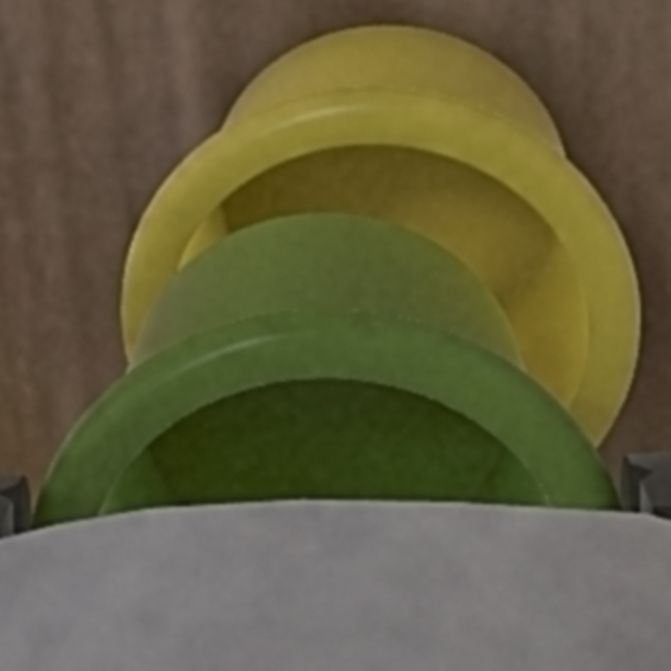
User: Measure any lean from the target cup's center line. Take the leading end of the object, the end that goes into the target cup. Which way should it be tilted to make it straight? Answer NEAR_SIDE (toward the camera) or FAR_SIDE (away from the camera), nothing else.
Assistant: NEAR_SIDE

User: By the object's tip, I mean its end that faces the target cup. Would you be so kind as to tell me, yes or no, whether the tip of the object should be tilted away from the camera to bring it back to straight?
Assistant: No

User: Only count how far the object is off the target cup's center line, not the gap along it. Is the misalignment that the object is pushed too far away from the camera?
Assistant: No

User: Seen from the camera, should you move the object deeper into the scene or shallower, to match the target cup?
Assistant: Deeper

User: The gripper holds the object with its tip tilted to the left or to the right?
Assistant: The tip is tilted to the left.

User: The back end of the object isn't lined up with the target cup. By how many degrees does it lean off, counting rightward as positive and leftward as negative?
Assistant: +4°

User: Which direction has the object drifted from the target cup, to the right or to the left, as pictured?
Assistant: It has drifted to the left.

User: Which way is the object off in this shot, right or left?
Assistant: It's off to the left.
